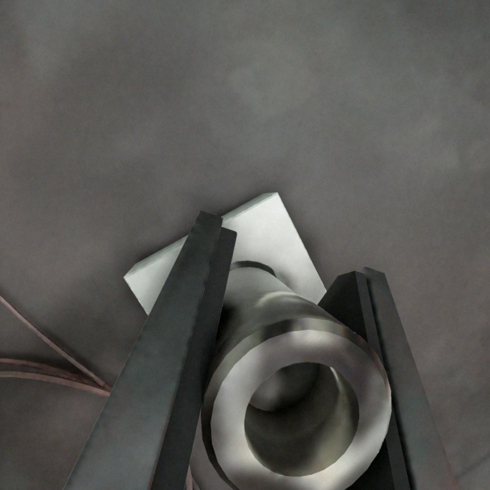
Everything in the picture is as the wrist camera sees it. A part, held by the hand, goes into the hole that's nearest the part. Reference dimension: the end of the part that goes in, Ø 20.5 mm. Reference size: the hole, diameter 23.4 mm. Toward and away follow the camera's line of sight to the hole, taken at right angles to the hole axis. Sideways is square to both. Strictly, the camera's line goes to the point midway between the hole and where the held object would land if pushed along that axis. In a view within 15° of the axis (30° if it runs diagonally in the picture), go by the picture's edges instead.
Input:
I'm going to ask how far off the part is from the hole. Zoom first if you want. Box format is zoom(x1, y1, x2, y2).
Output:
zoom(100, 200, 390, 490)
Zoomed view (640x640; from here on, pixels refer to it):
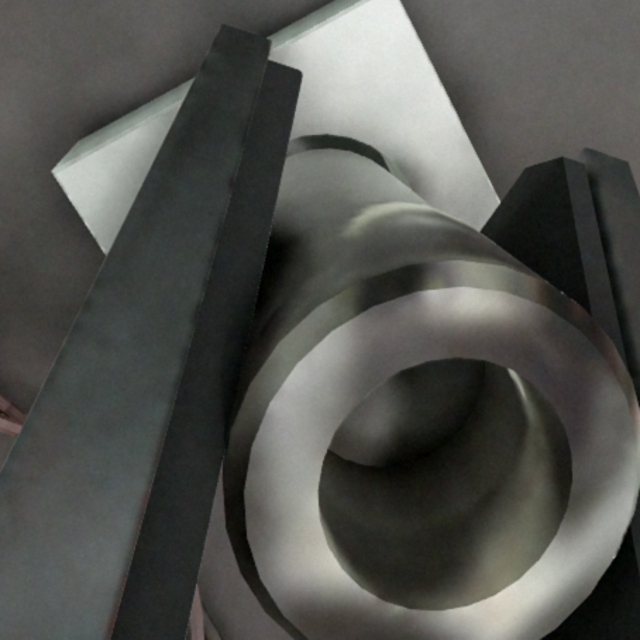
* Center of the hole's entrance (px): (319, 235)
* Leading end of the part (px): (325, 239)
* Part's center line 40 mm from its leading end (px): (432, 436)
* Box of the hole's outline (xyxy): [215, 135, 419, 332]
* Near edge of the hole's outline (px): (276, 144)
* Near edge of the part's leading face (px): (287, 157)
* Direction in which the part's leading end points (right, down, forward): [-0.14, -0.07, 0.99]
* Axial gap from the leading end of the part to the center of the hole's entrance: 0.13 cm
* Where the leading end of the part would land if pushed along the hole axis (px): (324, 235)
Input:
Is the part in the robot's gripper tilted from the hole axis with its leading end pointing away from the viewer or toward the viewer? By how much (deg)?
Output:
Away, 4°
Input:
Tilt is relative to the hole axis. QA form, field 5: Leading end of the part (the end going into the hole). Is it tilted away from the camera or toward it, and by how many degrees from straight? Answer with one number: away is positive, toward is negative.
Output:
4°
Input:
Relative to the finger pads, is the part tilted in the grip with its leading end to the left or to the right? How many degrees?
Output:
0°
